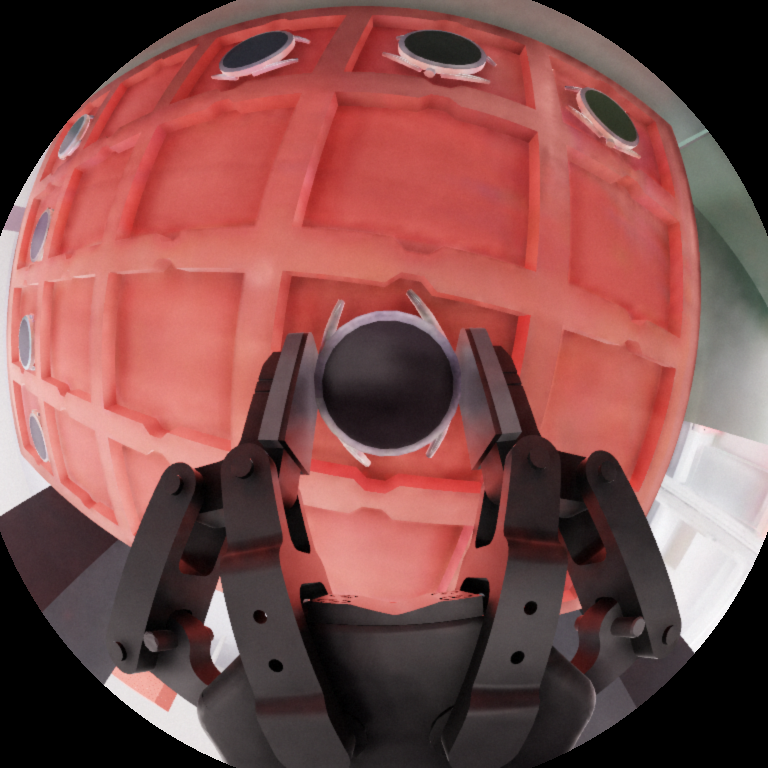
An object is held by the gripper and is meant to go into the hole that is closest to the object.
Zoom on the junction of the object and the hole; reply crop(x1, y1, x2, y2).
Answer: crop(160, 140, 620, 600)
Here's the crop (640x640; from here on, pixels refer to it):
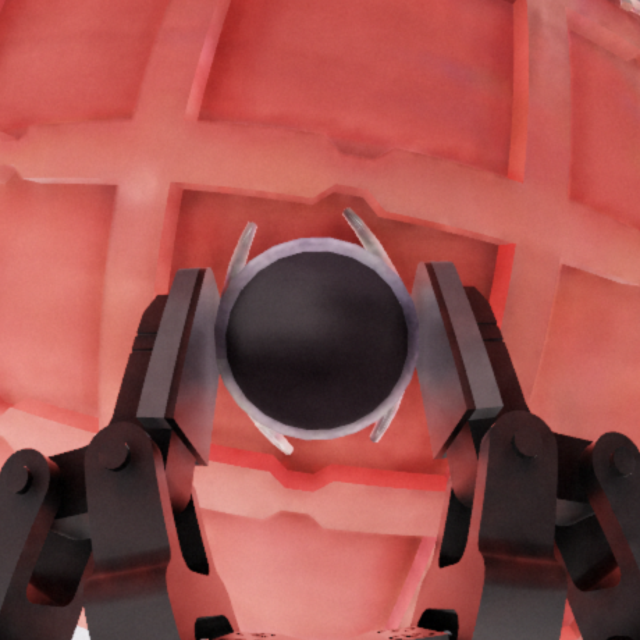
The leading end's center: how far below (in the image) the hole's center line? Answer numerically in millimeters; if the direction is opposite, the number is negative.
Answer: -4
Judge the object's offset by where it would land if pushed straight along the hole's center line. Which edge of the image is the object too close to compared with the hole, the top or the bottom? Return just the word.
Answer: top
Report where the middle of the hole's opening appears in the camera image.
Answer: (324, 349)
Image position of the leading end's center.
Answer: (316, 335)
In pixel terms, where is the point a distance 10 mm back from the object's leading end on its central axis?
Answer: (317, 344)
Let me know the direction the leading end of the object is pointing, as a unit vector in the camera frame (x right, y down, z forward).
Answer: [-0.01, -0.19, 0.98]
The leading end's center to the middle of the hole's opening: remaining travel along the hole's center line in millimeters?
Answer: Can't tell exactly when looking along the axis: probably 0 to 8 mm. A look from the side would help.
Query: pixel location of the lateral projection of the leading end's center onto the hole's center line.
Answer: (324, 350)
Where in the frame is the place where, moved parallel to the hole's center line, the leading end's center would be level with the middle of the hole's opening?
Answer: (316, 334)
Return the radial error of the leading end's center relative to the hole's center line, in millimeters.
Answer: 4 mm
